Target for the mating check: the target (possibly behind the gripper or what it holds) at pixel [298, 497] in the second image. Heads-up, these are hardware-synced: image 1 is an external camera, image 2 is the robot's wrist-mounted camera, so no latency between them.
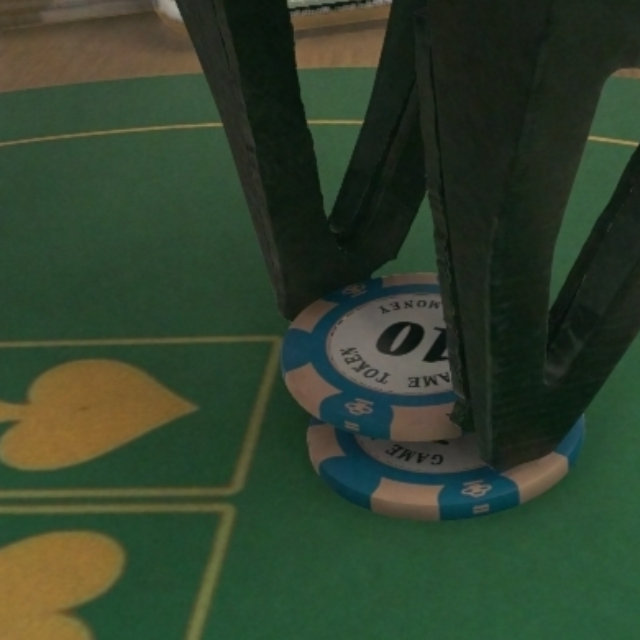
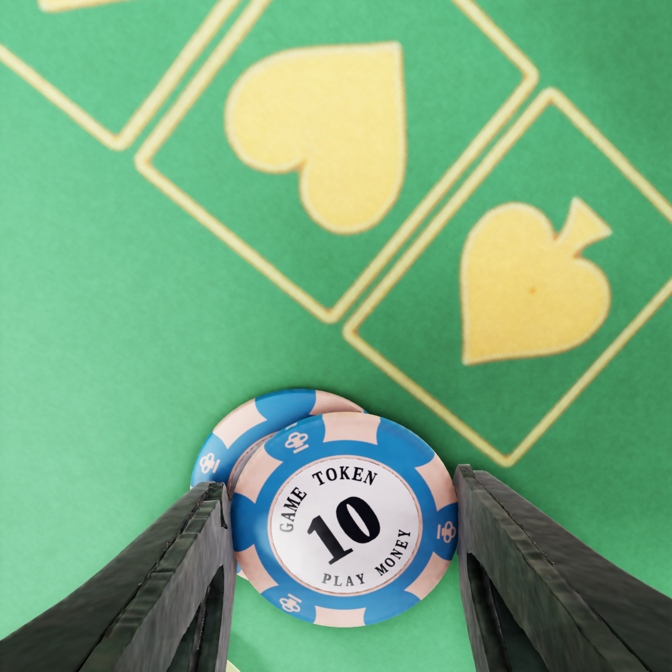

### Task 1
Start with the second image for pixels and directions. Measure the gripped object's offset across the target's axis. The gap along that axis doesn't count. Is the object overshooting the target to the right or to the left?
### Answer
right

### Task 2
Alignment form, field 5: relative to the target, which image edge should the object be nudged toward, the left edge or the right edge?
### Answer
Left edge

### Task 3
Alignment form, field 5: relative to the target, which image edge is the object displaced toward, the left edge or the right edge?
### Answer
Right edge

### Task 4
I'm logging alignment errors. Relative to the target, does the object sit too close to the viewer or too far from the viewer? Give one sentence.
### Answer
It sits too far from the viewer.

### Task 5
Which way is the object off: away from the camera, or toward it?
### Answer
away

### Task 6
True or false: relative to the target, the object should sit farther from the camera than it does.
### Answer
False

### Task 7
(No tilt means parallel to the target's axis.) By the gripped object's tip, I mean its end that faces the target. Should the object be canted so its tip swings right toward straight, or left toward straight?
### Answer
Left

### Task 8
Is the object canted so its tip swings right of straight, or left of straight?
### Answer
Right

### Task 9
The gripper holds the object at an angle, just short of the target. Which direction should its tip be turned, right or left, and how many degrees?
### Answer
Left, 4 degrees
